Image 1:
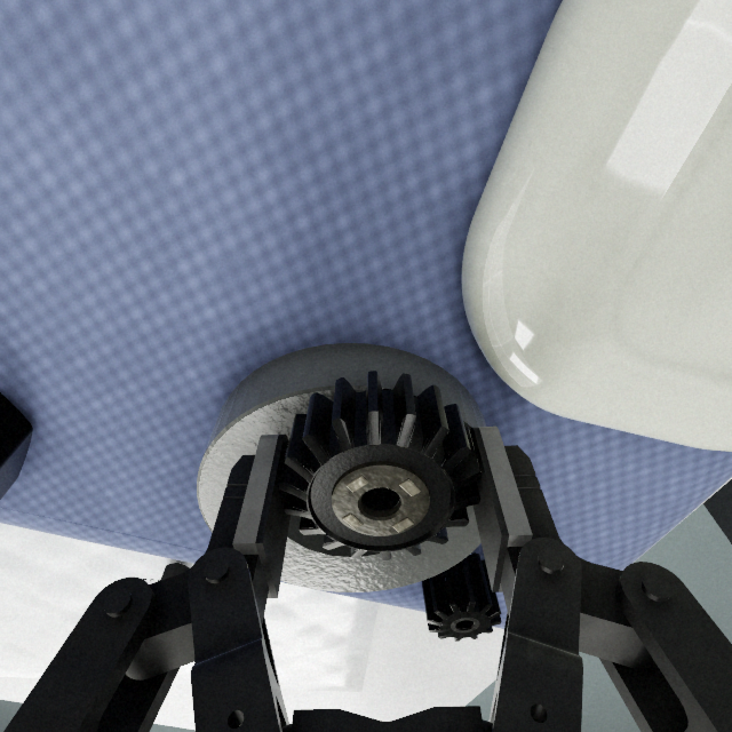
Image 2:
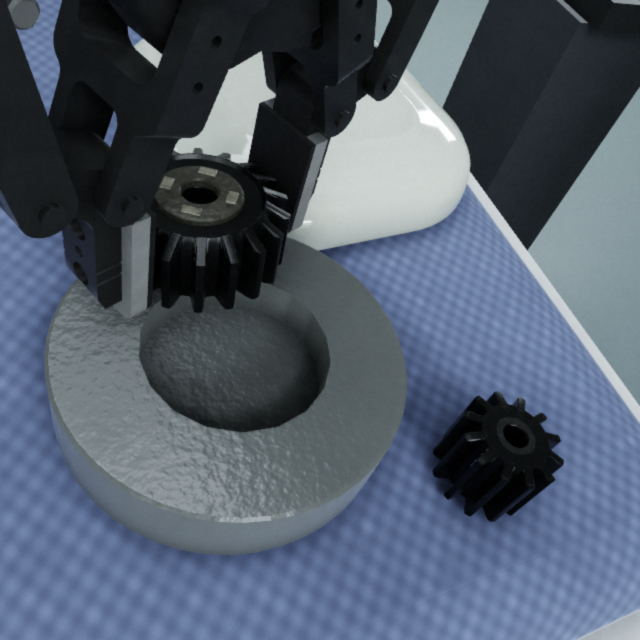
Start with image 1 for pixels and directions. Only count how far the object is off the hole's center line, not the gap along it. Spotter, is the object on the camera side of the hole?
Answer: Yes
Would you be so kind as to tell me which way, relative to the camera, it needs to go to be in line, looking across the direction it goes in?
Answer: Away from the camera
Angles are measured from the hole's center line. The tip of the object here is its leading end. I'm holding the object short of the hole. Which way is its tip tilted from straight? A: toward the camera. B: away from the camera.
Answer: B
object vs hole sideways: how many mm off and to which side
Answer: 9.0 mm, right
